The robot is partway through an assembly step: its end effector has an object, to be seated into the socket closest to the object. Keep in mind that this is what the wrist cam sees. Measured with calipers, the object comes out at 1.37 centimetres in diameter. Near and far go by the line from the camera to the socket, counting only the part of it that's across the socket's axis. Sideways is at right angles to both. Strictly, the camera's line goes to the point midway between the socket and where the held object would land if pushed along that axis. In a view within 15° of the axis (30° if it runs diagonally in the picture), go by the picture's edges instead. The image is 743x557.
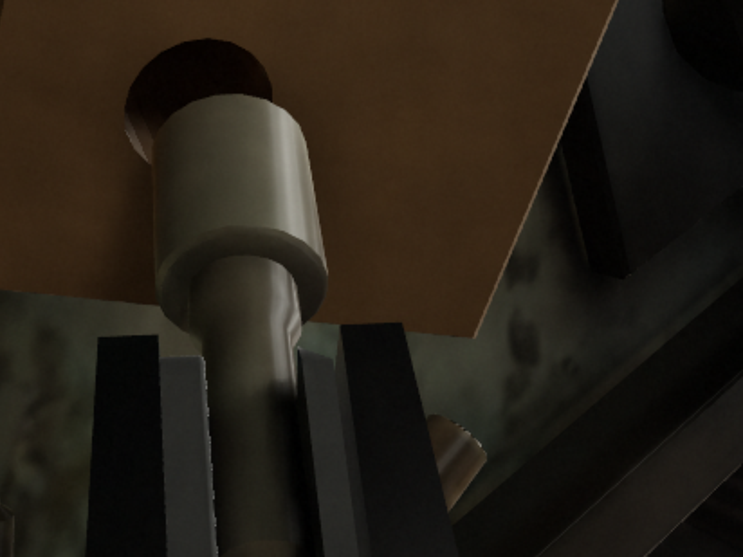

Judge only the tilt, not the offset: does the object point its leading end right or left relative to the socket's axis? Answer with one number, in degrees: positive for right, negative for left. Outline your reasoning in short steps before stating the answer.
Leading end at [228, 151]
30 mm back along its center line: [253, 421]
If it were straight, that would be at [342, 354]
The difference has a component of 110.9 px left
At about 14.03 px/mm, that's 110.9 / 14.03 = 7.9 mm
Its rear end leans asin(7.9 / 30) = 15° that way, so its leading end points right
Answer: 15
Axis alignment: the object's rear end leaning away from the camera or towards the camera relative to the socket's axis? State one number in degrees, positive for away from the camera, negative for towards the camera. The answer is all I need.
6
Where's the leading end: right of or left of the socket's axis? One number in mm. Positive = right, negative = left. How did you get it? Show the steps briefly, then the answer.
Leading end at [228, 151], socket at [198, 108]
Gap along the axis ≈ 8.6 mm
Pushed straight in, it lands at [204, 108]
Its miss has a component of 4.5 px right
Scale that way ≈ 10.44 px/mm
Offset = 4.5 / 10.44 = 0.4 mm
Answer: 0.4
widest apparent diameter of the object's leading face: 155 px
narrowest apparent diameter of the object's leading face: 116 px
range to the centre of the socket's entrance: 12.8 cm
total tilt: 16 degrees
